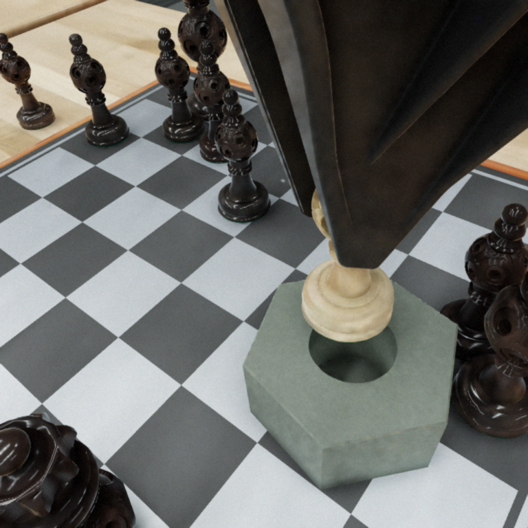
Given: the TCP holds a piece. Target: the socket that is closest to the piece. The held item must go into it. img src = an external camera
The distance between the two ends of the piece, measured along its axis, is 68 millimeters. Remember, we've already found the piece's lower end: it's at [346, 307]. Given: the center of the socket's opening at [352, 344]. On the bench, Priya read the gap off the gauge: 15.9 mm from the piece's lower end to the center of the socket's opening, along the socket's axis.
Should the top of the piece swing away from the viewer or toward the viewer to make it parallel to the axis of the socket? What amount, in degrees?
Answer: away, 1°
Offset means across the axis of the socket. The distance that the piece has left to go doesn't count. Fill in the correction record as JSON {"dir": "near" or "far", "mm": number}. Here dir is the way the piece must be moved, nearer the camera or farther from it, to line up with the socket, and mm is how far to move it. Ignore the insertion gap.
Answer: {"dir": "near", "mm": 3}
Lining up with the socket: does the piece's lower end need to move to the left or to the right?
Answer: right
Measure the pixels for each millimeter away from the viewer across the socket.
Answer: 2.4
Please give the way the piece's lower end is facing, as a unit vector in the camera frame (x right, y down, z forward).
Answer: [0.06, 0.68, 0.73]
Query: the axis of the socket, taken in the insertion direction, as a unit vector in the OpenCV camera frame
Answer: [0.06, 0.70, 0.72]
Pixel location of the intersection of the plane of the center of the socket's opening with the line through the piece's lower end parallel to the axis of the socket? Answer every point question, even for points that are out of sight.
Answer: [343, 336]
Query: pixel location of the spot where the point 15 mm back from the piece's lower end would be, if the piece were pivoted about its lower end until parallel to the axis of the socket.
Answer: [349, 275]
